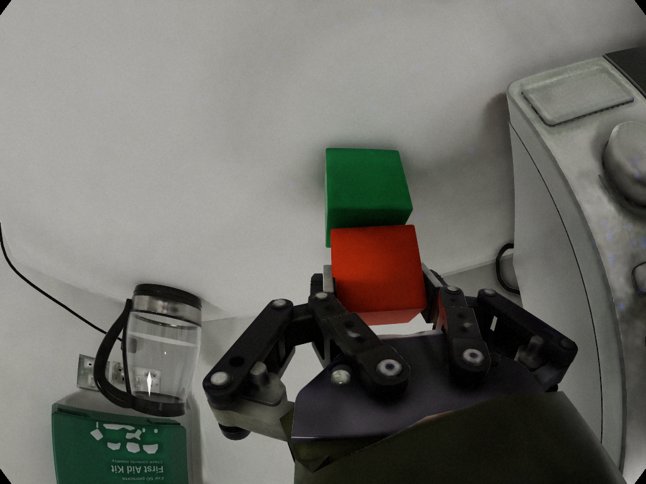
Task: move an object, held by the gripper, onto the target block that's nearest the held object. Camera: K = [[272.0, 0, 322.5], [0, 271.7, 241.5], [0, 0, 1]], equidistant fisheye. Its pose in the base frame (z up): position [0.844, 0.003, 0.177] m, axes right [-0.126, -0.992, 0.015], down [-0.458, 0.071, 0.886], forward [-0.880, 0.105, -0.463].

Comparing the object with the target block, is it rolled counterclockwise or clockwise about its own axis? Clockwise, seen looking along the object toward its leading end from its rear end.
Counterclockwise

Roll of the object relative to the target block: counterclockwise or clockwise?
Counterclockwise

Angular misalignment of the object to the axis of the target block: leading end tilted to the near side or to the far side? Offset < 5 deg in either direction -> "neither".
neither

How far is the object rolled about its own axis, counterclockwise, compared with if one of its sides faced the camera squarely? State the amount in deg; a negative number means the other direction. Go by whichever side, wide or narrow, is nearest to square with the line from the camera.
-6

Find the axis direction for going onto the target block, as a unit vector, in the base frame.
[0.00, 0.00, -1.00]

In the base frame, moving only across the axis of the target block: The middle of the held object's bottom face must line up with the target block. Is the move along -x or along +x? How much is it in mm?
+x, 10 mm

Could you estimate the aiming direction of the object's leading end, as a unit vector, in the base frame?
[0.02, -0.01, -1.00]

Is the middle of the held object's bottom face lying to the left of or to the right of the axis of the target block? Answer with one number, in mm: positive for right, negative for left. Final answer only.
2

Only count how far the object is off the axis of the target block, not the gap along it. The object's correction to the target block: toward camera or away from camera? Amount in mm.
Toward camera, 10 mm.

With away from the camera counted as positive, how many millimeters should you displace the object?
-10 mm

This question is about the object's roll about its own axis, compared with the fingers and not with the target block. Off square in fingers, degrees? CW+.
-5°

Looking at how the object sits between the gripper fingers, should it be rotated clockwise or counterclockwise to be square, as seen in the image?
Clockwise

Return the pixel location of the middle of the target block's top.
[365, 230]

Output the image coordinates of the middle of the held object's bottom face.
[370, 244]

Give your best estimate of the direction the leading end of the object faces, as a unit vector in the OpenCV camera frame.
[-0.01, -0.89, 0.45]

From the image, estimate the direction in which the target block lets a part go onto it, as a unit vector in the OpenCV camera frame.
[-0.01, -0.89, 0.46]

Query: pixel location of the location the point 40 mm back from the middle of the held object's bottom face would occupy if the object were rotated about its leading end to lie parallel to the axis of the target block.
[376, 303]

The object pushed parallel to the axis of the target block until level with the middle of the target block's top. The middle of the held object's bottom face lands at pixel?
[370, 238]

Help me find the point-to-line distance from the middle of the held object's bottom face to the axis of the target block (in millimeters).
11 mm
